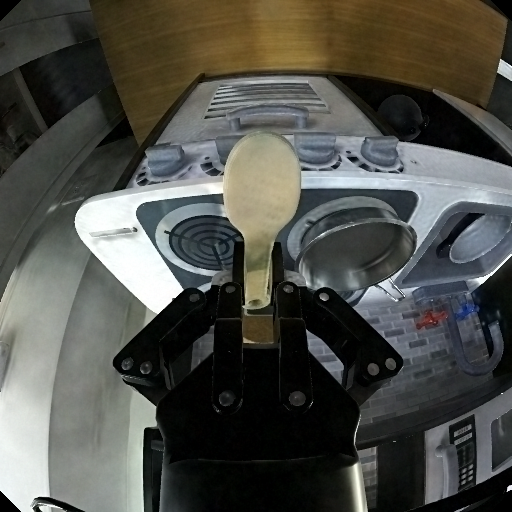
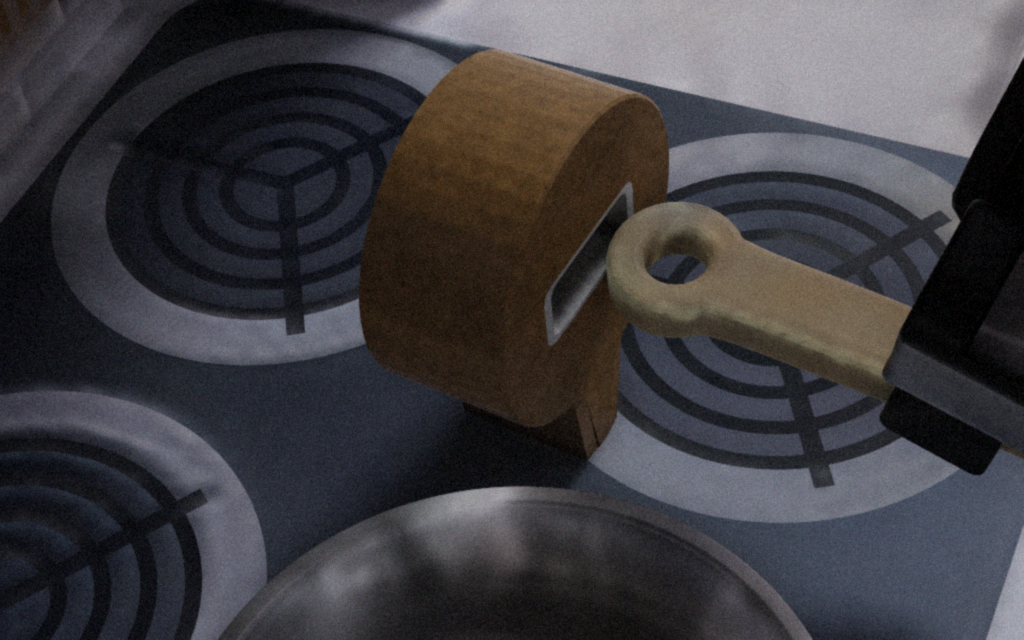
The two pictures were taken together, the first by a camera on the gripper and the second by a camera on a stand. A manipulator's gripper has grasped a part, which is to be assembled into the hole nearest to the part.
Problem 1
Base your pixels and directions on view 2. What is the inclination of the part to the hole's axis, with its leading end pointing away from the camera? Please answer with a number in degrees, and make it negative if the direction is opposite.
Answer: -2.7

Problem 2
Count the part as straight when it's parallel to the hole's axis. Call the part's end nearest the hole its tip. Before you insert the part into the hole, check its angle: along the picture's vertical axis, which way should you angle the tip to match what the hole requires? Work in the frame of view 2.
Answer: Down

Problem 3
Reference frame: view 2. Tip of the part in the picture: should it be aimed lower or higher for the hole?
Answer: lower

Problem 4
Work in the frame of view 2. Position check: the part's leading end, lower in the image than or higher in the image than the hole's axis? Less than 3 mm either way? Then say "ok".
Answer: Higher

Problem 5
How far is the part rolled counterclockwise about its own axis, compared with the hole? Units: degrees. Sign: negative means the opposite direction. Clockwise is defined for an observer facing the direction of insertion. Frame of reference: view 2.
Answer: +7.1

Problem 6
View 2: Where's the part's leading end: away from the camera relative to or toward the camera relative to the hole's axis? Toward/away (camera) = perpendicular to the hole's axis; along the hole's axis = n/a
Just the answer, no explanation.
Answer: Away

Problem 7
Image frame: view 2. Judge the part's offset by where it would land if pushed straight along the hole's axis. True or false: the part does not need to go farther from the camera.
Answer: True

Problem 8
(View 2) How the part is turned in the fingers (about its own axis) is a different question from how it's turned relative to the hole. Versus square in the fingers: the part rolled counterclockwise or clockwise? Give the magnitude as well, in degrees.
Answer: Counterclockwise, 7.2°
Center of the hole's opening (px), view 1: (263, 307)
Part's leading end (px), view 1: (254, 305)
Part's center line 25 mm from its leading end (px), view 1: (255, 291)
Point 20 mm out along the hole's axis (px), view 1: (265, 298)
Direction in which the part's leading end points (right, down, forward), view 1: [-0.04, 0.62, 0.78]
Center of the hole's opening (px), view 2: (590, 263)
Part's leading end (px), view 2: (615, 244)
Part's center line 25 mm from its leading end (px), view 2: (728, 290)
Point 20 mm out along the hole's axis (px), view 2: (682, 296)
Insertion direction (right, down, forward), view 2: [-0.86, -0.33, 0.39]
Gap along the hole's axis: 1 mm
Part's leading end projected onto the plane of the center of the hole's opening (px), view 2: (611, 243)
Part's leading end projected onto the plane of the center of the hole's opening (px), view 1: (254, 305)
